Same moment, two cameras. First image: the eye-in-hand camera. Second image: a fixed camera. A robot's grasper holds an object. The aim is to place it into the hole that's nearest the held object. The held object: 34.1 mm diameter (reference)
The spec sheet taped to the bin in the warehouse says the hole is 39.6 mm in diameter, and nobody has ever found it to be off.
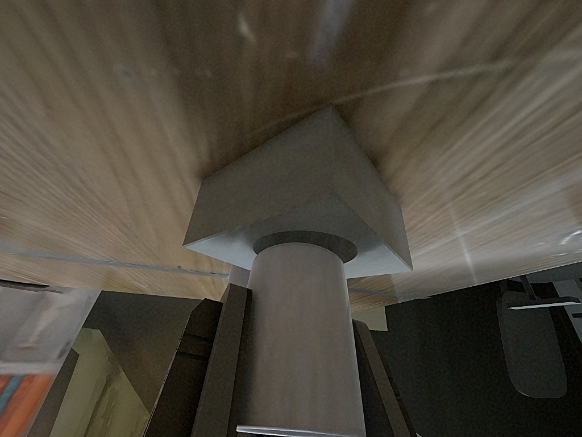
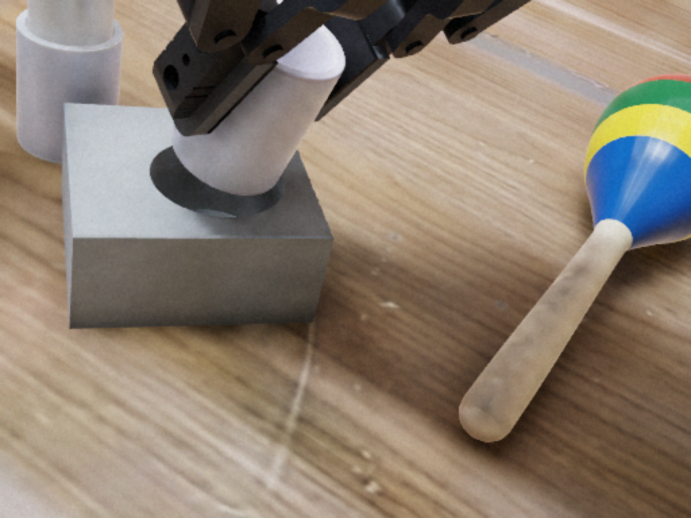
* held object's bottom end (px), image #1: (297, 270)
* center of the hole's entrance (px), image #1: (304, 252)
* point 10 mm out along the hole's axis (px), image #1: (303, 279)
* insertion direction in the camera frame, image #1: [0.06, -0.88, 0.48]
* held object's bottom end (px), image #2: (226, 153)
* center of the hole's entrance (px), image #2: (218, 176)
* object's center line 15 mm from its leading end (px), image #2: (245, 116)
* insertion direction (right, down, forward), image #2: [-0.21, 0.77, 0.60]
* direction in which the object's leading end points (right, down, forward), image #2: [-0.46, 0.63, 0.63]
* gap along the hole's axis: 7.2 mm
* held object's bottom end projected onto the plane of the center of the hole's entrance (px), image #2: (222, 174)
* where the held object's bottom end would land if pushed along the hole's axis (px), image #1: (298, 252)

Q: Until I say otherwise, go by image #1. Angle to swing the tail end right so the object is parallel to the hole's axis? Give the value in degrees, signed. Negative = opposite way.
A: -1

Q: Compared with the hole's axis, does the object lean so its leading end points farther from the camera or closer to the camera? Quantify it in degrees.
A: 16 degrees farther

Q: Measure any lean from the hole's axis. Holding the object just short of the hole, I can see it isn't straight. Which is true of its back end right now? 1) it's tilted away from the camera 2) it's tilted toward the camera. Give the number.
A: 2

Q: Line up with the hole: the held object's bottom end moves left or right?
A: right

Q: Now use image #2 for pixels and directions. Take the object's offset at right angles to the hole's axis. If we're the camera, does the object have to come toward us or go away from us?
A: toward us

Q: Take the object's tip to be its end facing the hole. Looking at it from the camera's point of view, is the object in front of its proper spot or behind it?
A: behind

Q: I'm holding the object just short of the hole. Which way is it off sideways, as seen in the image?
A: Right.
